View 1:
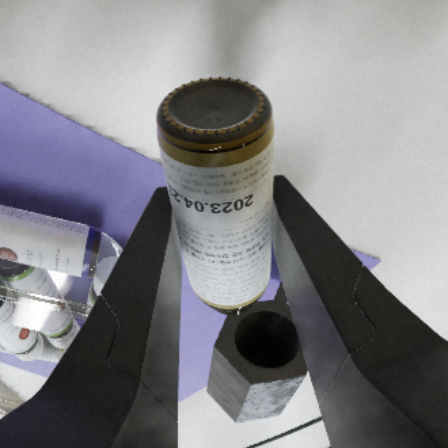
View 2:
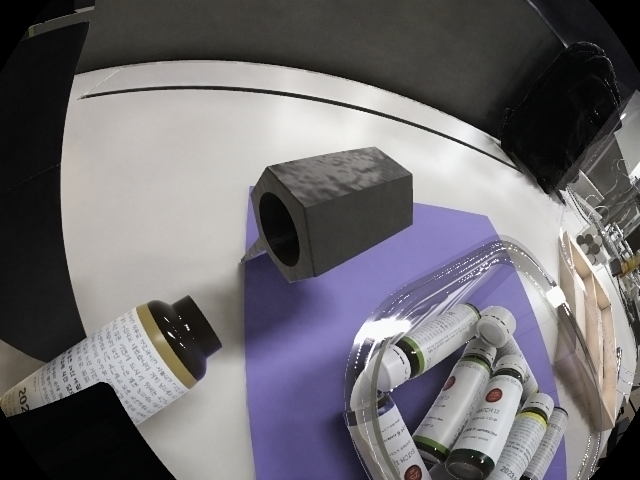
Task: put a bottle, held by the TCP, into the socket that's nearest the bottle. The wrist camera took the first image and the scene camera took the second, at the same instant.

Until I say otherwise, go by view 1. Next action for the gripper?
Swing the bottle's back end 8 degrees right and 7 degrees away from the camera, pivoting on its leading end. Shift the bottle 16.3 mm right and 6.1 mm away from the camera. Then guide it straight in.
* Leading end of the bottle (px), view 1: [231, 292]
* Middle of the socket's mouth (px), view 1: [267, 338]
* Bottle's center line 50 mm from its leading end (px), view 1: [219, 177]
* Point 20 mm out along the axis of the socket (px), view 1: [277, 311]
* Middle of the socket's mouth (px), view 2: [277, 230]
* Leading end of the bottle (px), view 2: [204, 321]
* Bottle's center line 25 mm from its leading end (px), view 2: [126, 371]
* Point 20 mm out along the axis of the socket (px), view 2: [219, 252]
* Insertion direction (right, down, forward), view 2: [0.78, -0.34, 0.52]
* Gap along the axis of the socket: 32.5 mm
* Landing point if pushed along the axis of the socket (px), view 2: [306, 272]
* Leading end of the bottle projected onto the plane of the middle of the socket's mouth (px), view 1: [222, 340]

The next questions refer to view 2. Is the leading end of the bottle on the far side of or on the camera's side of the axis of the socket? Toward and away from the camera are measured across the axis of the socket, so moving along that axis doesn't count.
Camera's side
